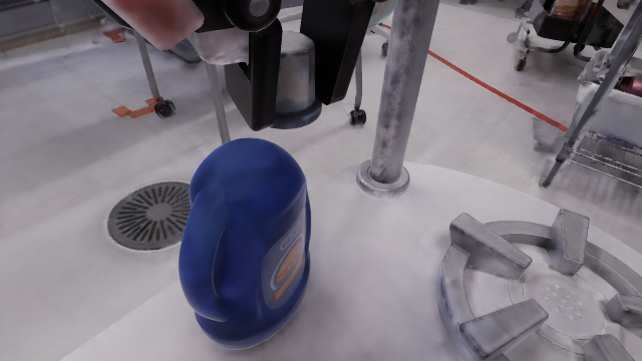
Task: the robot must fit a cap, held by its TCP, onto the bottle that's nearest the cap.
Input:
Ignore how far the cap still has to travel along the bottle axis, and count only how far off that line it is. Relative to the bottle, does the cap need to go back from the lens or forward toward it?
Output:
Back from the lens, 6 mm.
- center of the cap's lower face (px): [284, 109]
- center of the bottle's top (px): [245, 153]
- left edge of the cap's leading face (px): [246, 110]
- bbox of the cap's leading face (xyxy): [246, 90, 321, 130]
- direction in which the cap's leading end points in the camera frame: [-0.06, 0.74, 0.68]
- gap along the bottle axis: 23 mm
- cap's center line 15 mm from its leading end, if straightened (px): [283, 67]
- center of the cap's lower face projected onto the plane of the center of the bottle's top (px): [285, 160]
